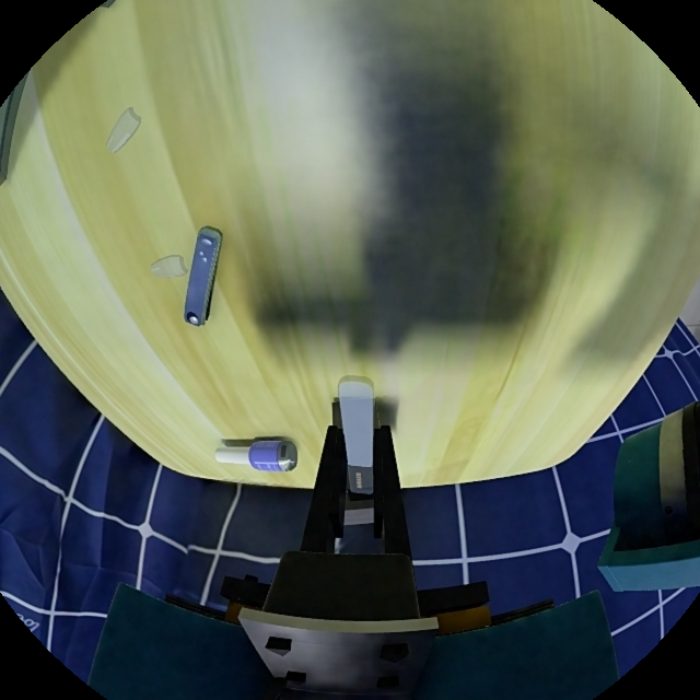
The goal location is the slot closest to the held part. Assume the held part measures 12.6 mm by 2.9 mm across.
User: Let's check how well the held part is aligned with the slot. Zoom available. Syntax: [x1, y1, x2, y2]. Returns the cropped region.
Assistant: [290, 420, 400, 530]
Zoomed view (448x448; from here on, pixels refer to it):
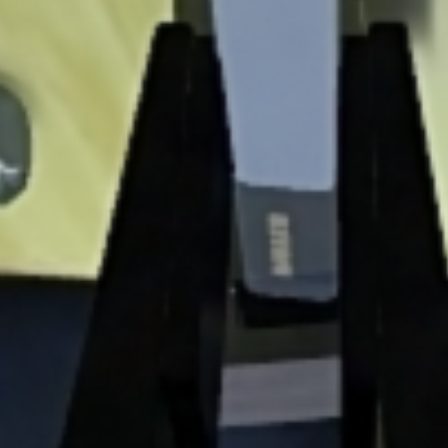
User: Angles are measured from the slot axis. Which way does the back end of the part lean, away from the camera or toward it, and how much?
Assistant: Away from the camera, 7 degrees.
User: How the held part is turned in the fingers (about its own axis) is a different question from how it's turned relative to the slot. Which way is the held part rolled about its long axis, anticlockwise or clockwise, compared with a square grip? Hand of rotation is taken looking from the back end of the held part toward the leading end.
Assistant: Clockwise
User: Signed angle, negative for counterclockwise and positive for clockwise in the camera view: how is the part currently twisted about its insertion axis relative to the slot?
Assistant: 12°
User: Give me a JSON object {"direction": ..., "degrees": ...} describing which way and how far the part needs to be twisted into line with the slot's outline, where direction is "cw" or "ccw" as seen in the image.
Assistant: {"direction": "ccw", "degrees": 12}
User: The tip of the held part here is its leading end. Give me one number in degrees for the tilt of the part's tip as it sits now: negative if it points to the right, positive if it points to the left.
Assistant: +2°
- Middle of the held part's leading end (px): (292, 289)
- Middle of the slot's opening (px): (295, 300)
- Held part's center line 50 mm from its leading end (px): (281, 95)
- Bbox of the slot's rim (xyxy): [232, 269, 358, 330]
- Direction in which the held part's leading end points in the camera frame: [0.05, 0.79, 0.61]
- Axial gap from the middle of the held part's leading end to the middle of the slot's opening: 5 mm
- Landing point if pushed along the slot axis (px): (293, 299)
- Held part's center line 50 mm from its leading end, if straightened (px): (273, 149)
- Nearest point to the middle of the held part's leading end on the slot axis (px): (293, 290)
